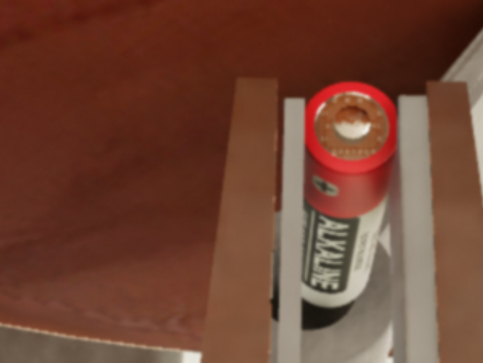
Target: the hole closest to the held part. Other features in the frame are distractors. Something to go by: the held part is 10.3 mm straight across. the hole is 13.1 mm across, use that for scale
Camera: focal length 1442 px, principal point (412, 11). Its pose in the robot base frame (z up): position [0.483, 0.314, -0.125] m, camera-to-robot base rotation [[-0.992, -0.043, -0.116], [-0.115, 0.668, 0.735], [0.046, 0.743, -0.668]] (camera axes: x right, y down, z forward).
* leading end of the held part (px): (328, 269)
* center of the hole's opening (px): (306, 285)
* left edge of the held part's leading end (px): (288, 264)
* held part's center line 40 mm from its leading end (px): (349, 139)
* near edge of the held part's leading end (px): (324, 308)
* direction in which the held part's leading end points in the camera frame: [-0.10, 0.49, 0.87]
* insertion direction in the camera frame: [-0.11, 0.67, 0.74]
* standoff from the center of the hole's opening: 4.0 mm
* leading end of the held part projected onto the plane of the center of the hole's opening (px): (326, 286)
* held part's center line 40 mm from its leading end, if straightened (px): (356, 68)

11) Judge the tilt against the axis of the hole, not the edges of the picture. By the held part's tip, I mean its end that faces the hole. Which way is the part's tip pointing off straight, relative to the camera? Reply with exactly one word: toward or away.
away

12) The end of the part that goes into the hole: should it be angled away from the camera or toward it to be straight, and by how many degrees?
Toward the camera, 13°

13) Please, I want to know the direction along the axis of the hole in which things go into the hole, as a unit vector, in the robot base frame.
[0.00, 1.00, 0.00]

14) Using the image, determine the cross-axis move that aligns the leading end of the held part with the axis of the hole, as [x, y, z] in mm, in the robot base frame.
[2.6, 0.0, -0.1]

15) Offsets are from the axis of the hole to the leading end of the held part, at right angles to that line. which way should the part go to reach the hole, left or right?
left

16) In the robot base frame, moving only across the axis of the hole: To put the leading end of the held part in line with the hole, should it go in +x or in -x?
+x

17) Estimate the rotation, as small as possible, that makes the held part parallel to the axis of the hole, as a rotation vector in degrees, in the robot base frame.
[13, 0, -1]
